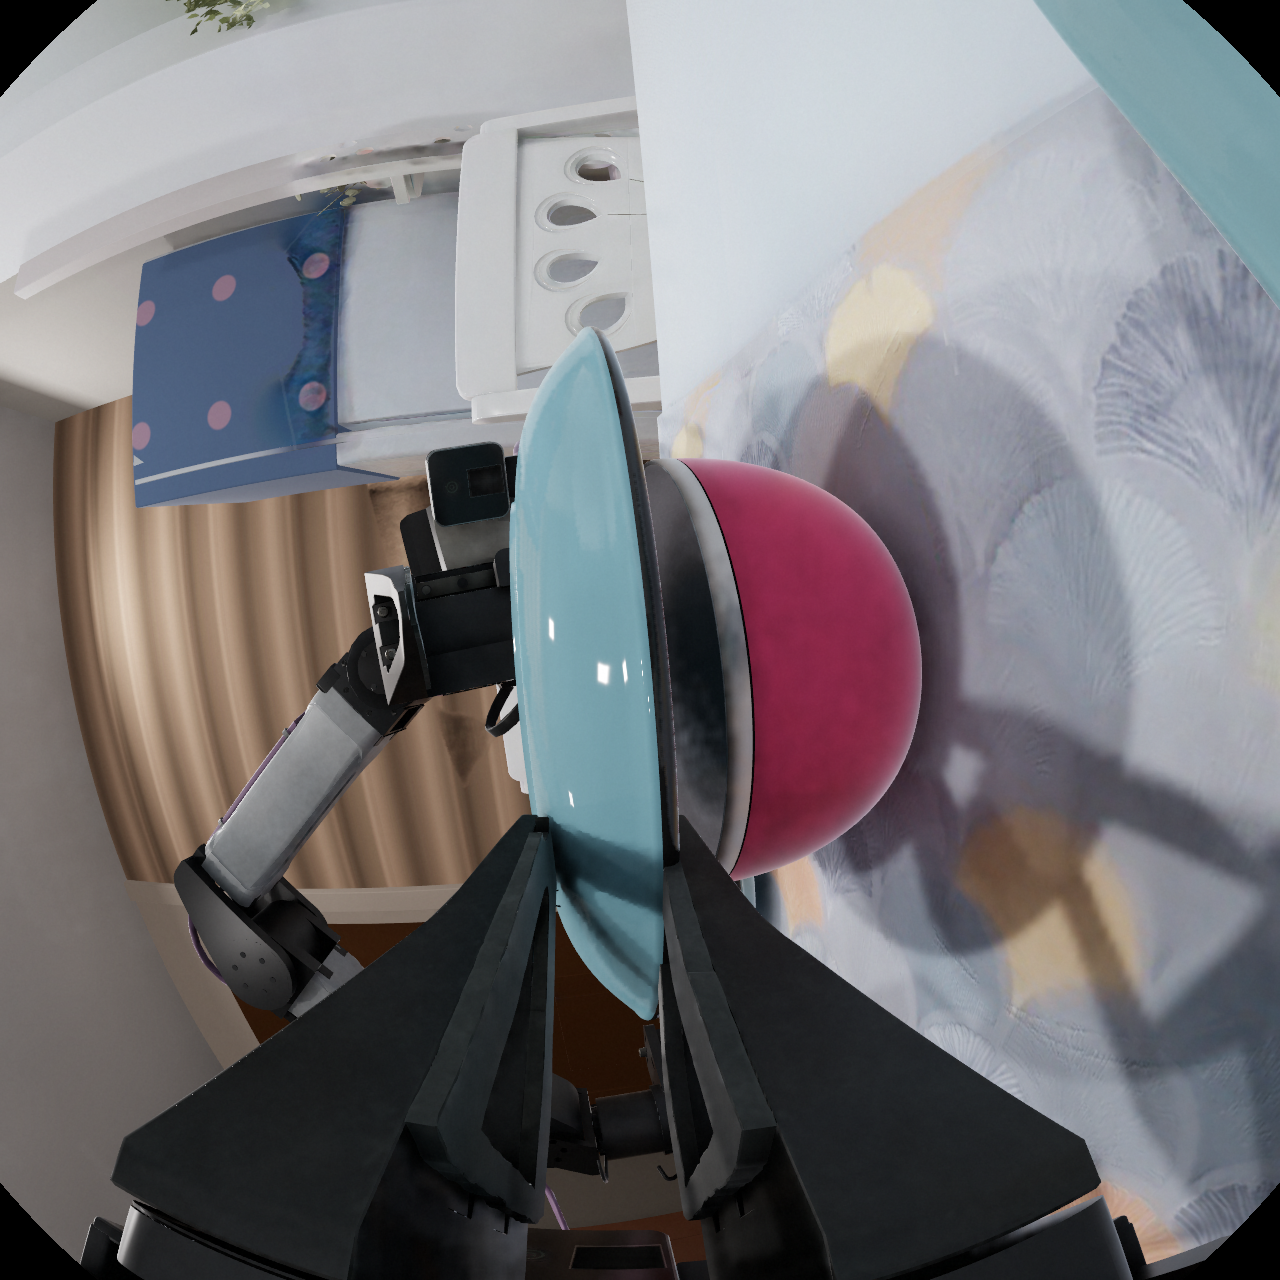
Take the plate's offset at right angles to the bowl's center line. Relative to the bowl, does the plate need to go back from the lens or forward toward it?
Back from the lens, 6 mm.
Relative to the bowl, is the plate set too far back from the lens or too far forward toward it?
Too far forward toward the lens, 6 mm.
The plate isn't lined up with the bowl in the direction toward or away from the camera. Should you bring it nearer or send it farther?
Farther
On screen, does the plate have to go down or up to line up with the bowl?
Down
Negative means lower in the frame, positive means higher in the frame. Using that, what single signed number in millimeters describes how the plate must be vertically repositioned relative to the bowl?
-2 mm
